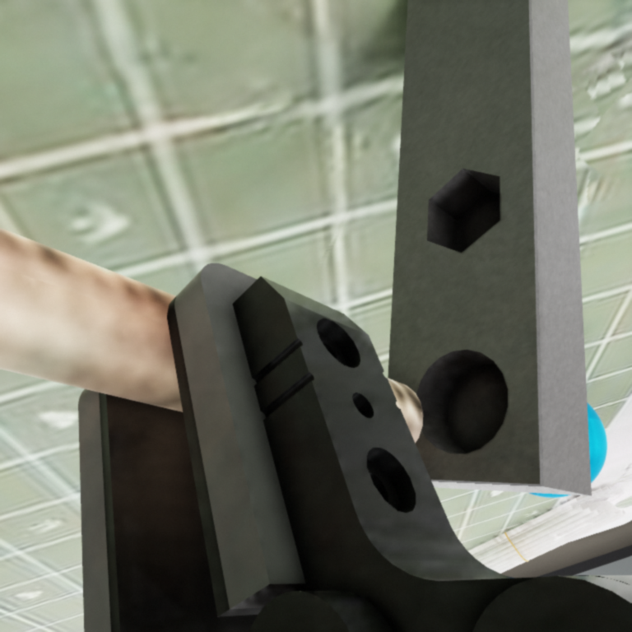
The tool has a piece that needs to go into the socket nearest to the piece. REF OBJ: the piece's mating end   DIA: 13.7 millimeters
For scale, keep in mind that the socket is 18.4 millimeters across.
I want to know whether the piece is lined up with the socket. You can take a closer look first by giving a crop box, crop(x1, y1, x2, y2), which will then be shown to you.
crop(280, 250, 550, 520)
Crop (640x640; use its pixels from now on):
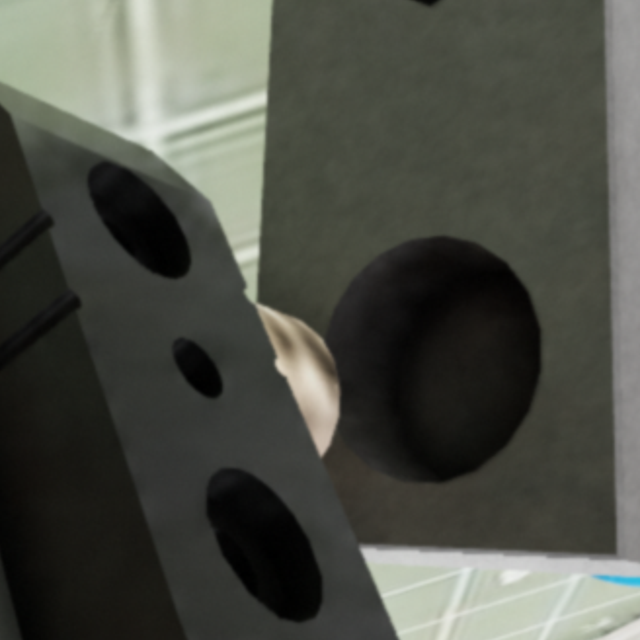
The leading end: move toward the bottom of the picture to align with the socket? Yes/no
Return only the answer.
No
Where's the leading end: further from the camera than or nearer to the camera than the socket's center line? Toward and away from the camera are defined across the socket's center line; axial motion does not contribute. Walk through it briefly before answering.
Leading end at (268, 405), socket at (425, 357)
Gap along the axis ≈ 6.1 mm
Pushed straight in, it lands at (315, 418)
Its miss has a component of 89.8 px further from the camera
Scale that way ≈ 11.07 px/mm
Offset = 89.8 / 11.07 = 8.1 mm
So: Further
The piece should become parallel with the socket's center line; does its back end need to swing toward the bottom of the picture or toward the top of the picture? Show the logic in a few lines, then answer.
Leading end at (268, 405)
10 mm back along its center line: (184, 379)
If it were straight, that would be at (182, 383)
The difference has a component of 4.2 px toward the top of the picture
At about 14.25 px/mm, that's 4.2 / 14.25 = 0.3 mm
Its back end leans asin(0.3 / 10) = 2° that way, so its leading end points toward the bottom of the picture
So: Down
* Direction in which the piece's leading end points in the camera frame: [0.68, 0.30, 0.67]
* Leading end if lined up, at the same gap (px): (380, 341)
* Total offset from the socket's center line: 10.6 mm
